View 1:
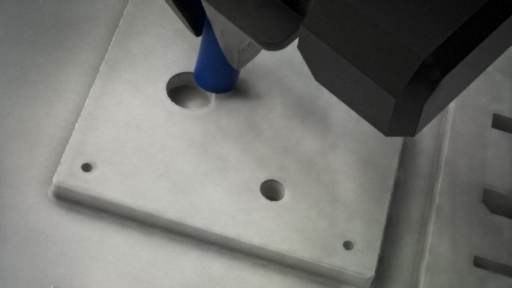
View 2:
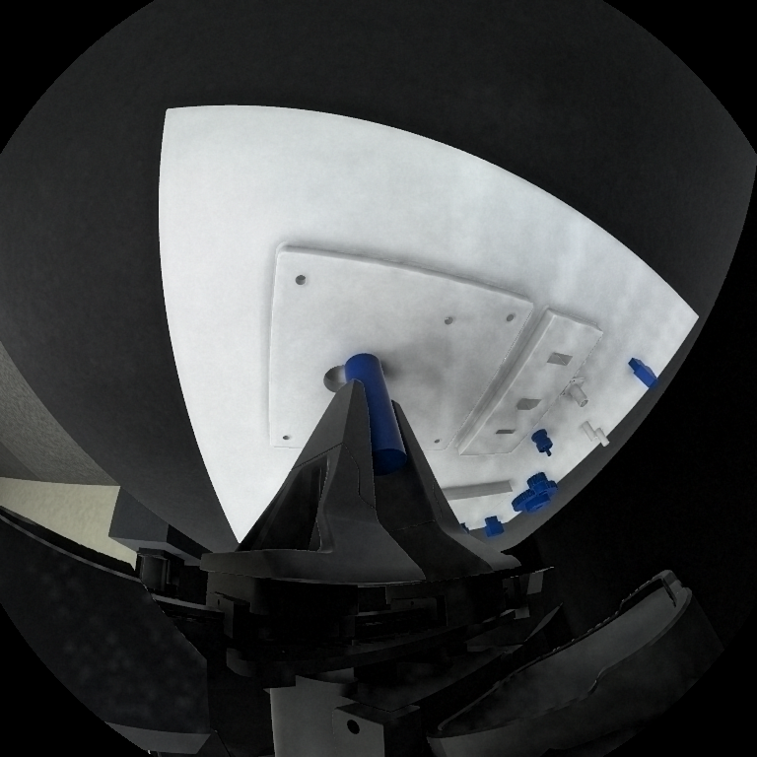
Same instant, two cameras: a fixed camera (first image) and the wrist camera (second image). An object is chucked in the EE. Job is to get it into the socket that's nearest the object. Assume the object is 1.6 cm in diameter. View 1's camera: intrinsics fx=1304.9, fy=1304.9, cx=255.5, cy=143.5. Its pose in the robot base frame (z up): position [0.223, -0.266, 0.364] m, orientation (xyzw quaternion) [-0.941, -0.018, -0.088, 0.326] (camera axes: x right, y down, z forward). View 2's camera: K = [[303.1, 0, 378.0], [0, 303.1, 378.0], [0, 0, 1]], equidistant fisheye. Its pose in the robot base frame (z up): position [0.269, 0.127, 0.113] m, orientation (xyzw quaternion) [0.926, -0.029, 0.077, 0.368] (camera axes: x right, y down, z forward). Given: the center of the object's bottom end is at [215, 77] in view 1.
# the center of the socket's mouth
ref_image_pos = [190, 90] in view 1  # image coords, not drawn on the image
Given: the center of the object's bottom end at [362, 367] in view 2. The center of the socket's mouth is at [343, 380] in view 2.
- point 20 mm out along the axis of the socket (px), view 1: [198, 52]
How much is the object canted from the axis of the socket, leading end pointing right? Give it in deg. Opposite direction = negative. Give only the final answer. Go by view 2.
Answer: -1
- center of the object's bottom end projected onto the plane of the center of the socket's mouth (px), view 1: [215, 78]
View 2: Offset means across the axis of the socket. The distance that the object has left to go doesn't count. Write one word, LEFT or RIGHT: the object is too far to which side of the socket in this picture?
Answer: RIGHT
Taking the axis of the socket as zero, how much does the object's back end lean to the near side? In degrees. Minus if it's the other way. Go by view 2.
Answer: +1
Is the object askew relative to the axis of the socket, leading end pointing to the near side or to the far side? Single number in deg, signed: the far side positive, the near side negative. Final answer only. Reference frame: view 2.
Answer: +1
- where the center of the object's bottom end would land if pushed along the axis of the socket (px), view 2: [362, 366]
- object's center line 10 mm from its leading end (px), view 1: [220, 58]
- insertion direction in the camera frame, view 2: [-0.16, -0.68, 0.72]
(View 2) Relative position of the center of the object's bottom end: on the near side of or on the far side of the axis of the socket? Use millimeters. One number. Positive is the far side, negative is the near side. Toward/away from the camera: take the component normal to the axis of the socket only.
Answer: -6.2
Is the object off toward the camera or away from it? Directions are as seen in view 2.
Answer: toward
